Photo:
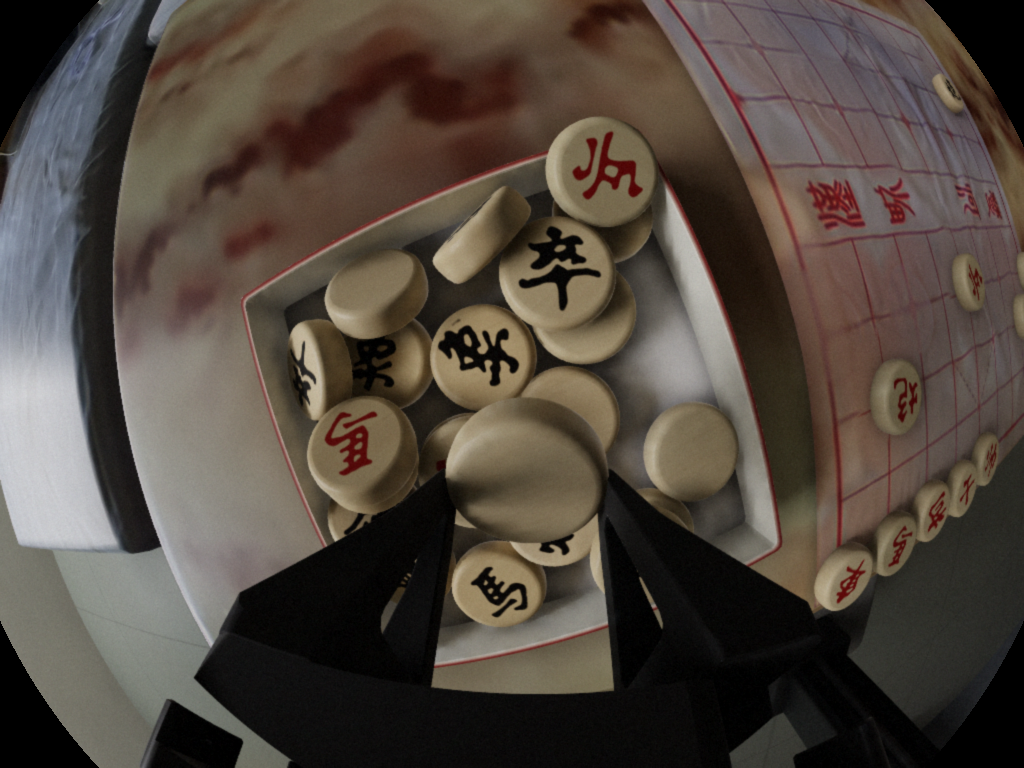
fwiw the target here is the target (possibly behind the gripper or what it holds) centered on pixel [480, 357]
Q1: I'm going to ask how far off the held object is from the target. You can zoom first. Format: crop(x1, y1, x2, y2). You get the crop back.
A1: crop(330, 240, 730, 640)
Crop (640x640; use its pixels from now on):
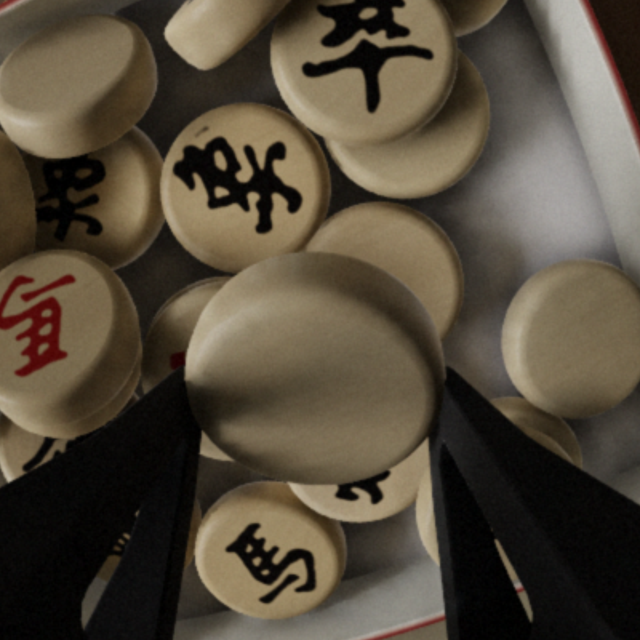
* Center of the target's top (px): (241, 187)
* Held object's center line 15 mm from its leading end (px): (312, 403)
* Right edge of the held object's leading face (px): (433, 353)
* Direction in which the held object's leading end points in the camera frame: [0.09, -0.44, 0.90]
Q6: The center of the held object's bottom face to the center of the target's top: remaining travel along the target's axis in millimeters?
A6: Can't tell exactly from nearly end-on: about 35 to 52 mm. A look from the side would settle it.
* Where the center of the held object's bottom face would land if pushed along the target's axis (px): (321, 310)
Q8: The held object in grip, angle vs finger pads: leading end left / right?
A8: Right
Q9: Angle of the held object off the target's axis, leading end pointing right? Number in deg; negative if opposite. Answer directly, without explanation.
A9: 2
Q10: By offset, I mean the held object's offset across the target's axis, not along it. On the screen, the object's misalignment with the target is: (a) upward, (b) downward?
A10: (b) downward
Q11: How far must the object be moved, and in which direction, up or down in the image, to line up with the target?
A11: 32.1 mm up
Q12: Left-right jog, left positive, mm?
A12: 20.9 mm
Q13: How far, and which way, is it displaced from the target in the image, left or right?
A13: 20.9 mm right
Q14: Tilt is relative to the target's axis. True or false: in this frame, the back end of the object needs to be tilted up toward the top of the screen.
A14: True
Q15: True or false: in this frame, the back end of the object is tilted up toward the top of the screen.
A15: False
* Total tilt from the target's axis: 23°
